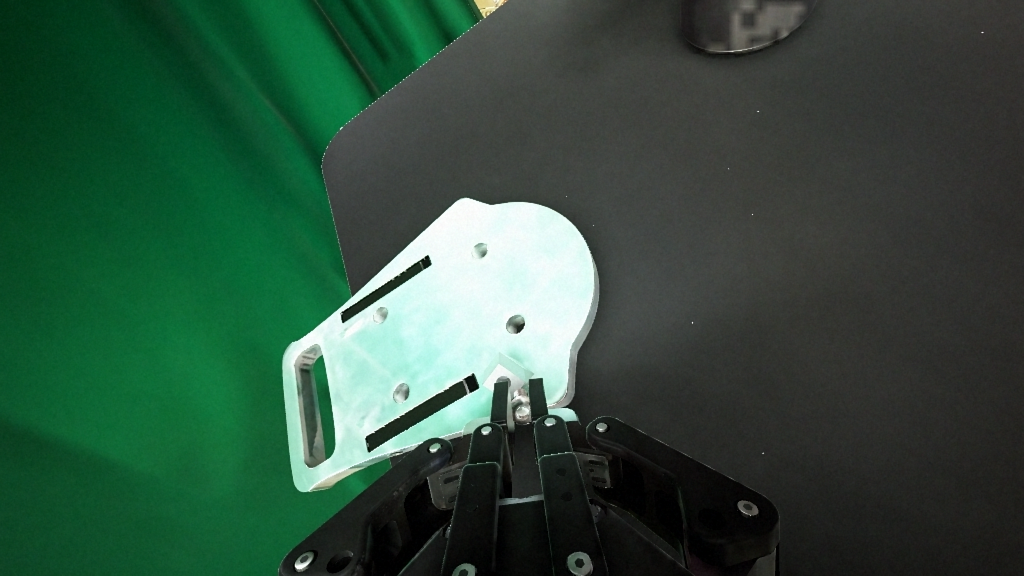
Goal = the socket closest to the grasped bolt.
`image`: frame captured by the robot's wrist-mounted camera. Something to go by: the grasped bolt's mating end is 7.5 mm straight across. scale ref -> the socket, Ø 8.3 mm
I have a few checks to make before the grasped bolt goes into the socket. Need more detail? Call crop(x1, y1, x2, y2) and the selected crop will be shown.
crop(470, 340, 570, 440)
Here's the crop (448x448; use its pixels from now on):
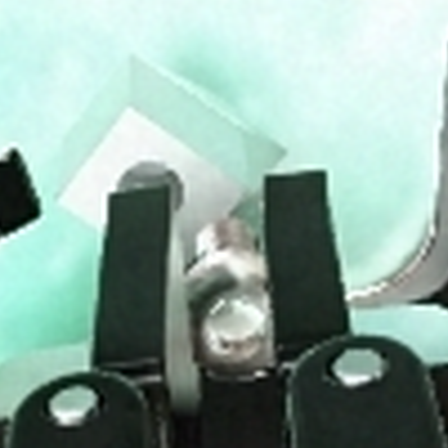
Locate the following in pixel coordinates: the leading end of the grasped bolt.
[228, 247]
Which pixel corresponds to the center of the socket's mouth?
[149, 193]
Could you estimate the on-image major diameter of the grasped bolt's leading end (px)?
62
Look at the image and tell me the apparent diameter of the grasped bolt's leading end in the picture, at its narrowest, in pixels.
61
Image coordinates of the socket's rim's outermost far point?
[151, 225]
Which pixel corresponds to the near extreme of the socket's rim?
[147, 160]
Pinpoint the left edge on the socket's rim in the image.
[115, 195]
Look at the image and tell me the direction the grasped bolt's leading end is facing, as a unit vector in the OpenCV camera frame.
[-0.01, -0.07, 1.00]
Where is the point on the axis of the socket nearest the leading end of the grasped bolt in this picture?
[149, 195]
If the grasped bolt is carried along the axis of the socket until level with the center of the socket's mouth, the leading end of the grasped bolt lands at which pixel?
[228, 245]
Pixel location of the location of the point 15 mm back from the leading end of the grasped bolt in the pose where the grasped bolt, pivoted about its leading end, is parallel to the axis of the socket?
[235, 309]
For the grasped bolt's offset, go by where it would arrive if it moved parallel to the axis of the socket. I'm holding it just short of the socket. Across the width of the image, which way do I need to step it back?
To the left.
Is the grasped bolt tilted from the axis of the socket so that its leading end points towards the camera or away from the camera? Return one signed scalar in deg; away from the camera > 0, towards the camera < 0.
6
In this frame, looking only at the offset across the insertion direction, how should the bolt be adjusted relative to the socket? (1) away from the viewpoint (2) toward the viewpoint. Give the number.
2
